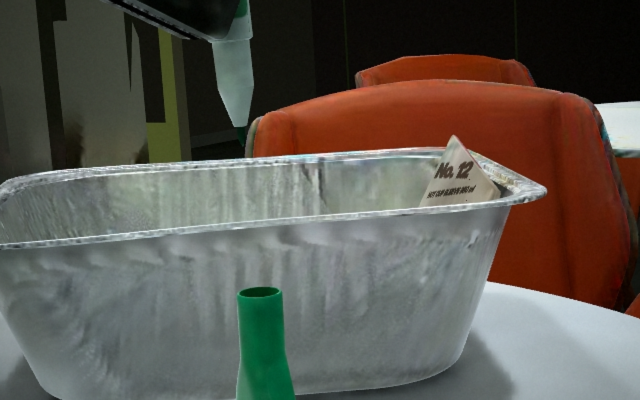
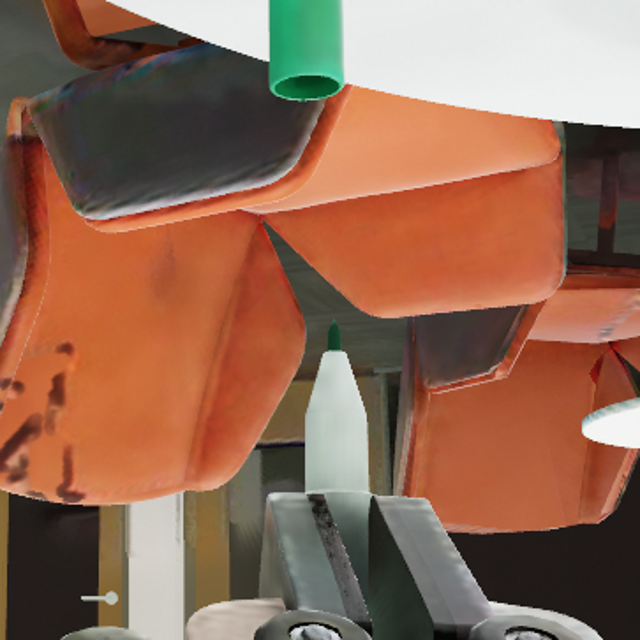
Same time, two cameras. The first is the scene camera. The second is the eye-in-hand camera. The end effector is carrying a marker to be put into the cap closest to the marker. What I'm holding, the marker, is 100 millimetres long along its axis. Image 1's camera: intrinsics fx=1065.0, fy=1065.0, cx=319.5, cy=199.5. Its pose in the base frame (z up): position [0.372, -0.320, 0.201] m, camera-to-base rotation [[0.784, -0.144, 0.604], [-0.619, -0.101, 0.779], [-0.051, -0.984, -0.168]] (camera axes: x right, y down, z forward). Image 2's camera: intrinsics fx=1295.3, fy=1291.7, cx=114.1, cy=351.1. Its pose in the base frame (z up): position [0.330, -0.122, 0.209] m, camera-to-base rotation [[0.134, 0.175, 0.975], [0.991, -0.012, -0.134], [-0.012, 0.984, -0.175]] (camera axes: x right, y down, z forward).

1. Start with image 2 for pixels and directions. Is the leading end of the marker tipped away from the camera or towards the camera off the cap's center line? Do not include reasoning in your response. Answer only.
Away
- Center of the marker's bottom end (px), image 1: [243, 147]
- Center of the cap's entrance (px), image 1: [259, 292]
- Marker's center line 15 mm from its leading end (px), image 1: [235, 82]
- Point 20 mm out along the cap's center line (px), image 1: [253, 208]
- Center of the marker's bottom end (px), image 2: [334, 318]
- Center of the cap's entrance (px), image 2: [306, 87]
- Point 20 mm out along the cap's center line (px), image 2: [308, 221]
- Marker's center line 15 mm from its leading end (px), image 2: [335, 423]
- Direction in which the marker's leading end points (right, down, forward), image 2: [0.02, -0.97, 0.24]
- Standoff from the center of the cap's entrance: 33.9 mm
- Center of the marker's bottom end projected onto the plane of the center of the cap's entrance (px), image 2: [329, 87]
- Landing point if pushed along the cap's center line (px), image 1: [252, 289]
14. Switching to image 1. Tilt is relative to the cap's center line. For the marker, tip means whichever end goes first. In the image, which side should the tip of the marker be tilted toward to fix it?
Left
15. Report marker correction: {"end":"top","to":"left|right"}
{"end":"top","to":"right"}
